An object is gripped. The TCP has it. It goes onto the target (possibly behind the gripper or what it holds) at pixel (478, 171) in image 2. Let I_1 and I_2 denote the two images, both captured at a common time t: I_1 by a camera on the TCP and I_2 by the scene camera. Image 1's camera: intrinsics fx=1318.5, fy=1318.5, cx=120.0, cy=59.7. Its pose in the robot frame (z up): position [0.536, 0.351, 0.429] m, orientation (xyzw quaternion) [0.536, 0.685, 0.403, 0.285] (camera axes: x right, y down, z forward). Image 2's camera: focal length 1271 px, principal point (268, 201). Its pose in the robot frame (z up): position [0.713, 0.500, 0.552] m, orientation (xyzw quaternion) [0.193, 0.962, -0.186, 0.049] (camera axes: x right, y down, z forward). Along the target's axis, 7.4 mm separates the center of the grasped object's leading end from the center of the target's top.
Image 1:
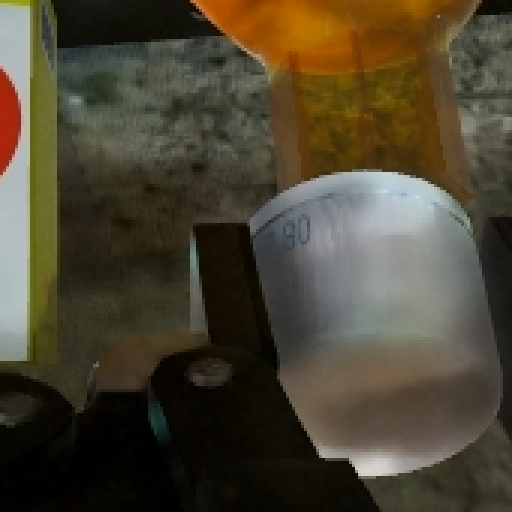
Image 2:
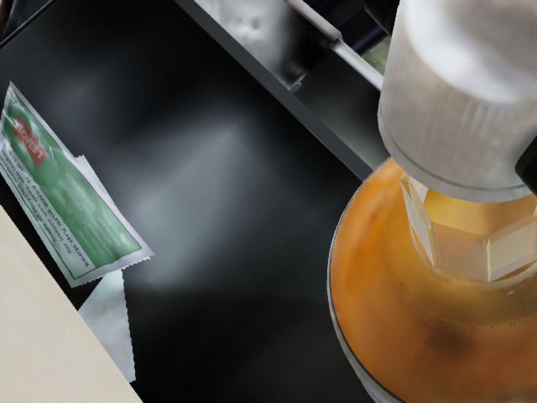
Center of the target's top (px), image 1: (376, 208)
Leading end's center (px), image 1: (353, 252)
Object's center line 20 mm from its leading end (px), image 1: (372, 380)
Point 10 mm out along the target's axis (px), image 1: (387, 277)
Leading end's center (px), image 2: (473, 124)
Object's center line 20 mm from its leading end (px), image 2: (499, 42)
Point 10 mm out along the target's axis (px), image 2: (477, 148)
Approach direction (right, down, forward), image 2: [0.17, 0.34, 0.93]
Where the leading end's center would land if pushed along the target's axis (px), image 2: (473, 142)
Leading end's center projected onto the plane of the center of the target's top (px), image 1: (346, 201)

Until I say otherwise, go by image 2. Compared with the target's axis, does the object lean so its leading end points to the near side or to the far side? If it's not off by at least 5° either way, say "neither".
Near side

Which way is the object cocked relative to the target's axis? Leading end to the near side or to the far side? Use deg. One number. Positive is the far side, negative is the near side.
-14

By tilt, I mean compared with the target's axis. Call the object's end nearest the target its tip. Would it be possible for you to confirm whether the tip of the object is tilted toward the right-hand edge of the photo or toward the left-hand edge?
It is tilted toward the left-hand edge.

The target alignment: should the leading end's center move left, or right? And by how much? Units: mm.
Right, 0.6 mm

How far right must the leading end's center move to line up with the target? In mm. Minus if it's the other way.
+0.6

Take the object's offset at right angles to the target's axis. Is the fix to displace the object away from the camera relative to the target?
No

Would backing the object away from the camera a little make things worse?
Yes
